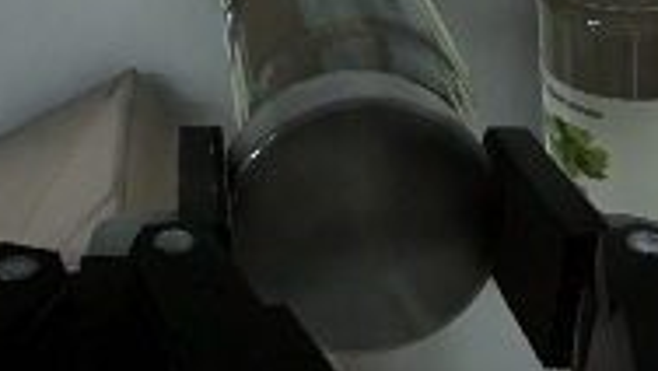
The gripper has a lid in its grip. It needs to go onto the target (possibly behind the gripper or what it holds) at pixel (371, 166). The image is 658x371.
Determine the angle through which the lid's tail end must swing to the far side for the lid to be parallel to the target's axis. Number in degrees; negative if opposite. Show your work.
Leading end at [350, 198]
10 mm back along its center line: [360, 224]
If it were straight, that would be at [360, 237]
The difference has a component of 11.1 px to the near side
At about 4.93 px/mm, that's 11.1 / 4.93 = 2.3 mm
Its tail end leans asin(2.3 / 10) = 13° that way, so its leading end points to the far side
=> 13
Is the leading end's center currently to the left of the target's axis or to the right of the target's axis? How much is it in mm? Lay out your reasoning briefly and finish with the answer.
Leading end at [350, 198], target at [371, 166]
Gap along the axis ≈ 7.2 mm
Pushed straight on, it lands at [342, 173]
Its miss has a component of 29.1 px left
Scale that way ≈ 5.89 px/mm
Offset = 29.1 / 5.89 = 4.9 mm
=> 4.9 mm left
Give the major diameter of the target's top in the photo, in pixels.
228
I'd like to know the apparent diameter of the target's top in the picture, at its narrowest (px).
180
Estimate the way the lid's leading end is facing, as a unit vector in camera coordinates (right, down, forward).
[-0.02, -0.31, 0.95]
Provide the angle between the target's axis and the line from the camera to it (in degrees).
37
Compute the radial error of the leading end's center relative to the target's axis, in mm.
4.9
